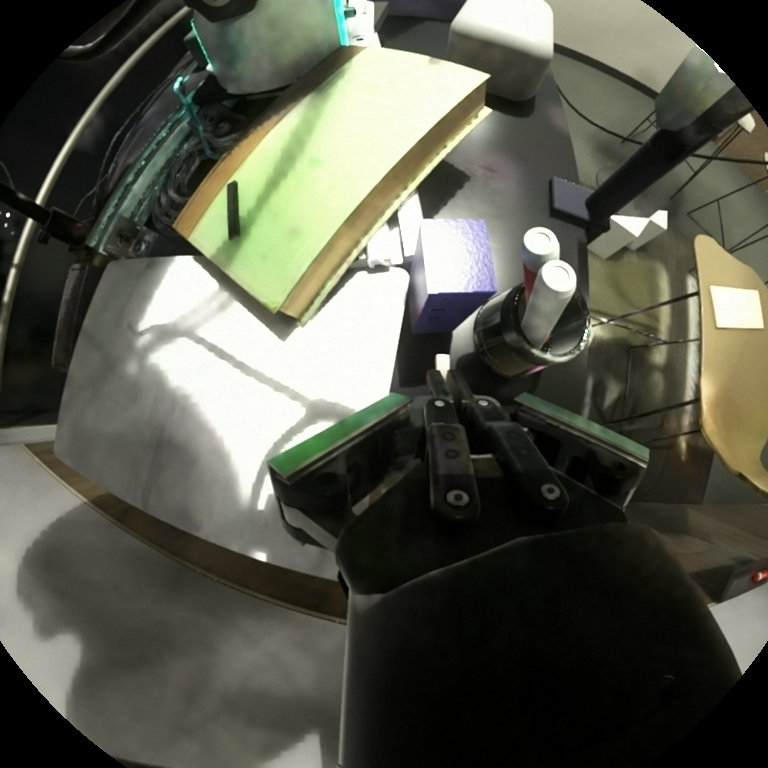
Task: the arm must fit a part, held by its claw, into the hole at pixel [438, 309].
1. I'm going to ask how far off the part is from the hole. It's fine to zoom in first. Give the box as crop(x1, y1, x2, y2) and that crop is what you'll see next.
crop(370, 280, 480, 390)
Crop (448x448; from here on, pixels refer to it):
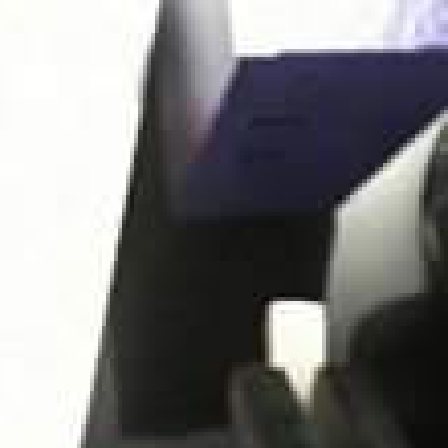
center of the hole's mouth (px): (280, 121)
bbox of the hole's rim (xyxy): [246, 115, 314, 127]
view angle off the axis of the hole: 76°
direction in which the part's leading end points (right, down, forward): [0.02, -1.00, 0.00]
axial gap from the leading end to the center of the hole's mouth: 23.2 mm
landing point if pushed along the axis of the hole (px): (280, 137)
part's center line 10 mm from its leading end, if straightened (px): (301, 379)
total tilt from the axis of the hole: 5°
